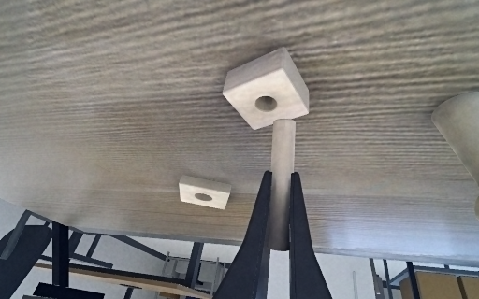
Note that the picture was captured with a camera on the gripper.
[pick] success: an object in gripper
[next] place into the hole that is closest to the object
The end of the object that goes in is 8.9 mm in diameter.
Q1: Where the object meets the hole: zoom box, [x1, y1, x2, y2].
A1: [170, 10, 360, 200]
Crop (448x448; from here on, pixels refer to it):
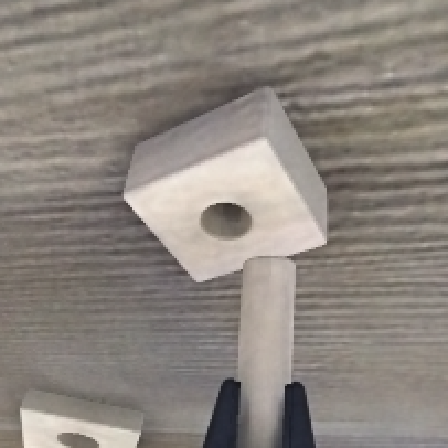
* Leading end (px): (269, 261)
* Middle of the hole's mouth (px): (225, 223)
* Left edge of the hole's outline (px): (200, 221)
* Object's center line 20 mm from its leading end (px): (264, 379)
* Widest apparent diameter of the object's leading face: 52 px
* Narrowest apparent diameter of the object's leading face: 14 px
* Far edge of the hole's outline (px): (224, 240)
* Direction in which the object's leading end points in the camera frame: [0.06, -0.99, 0.15]
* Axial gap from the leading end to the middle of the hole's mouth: 13.7 mm
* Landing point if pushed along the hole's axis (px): (272, 205)

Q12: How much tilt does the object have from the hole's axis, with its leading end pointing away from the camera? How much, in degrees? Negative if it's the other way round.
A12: -25

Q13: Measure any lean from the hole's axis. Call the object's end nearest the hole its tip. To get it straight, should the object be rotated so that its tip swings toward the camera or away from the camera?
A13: Away from the camera

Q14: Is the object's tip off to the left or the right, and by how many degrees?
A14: The left, 3°

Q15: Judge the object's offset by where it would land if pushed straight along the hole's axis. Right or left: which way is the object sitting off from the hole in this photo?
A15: right

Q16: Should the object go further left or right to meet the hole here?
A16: left

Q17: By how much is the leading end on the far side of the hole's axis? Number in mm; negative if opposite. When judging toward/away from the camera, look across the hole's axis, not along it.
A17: -5.4

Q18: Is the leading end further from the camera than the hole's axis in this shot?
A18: No
